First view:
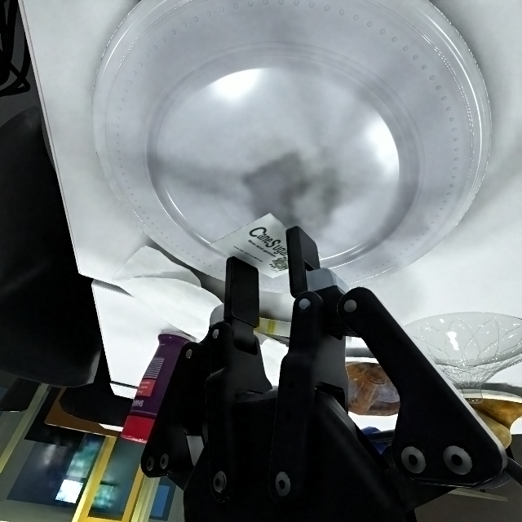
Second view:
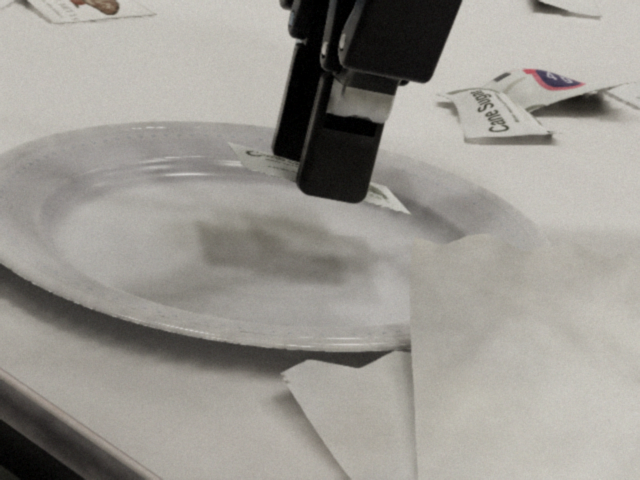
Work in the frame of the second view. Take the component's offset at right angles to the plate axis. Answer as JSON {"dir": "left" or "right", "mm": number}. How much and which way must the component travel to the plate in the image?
{"dir": "left", "mm": 15.3}
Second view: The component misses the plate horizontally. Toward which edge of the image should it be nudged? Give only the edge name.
left
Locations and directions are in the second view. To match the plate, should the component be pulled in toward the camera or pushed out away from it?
Pushed out
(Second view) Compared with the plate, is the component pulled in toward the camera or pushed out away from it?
Pulled in
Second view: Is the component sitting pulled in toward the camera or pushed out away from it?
Pulled in toward the camera, 6.1 mm.
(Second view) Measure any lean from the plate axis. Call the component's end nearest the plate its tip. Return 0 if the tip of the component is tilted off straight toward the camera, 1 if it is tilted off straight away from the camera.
0
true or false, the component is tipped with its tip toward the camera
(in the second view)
true
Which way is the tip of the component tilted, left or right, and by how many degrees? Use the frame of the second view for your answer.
Left, 11 degrees
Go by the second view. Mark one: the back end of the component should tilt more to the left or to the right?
left
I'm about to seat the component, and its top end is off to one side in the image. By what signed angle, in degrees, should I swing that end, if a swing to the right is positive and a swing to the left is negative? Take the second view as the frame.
-11°
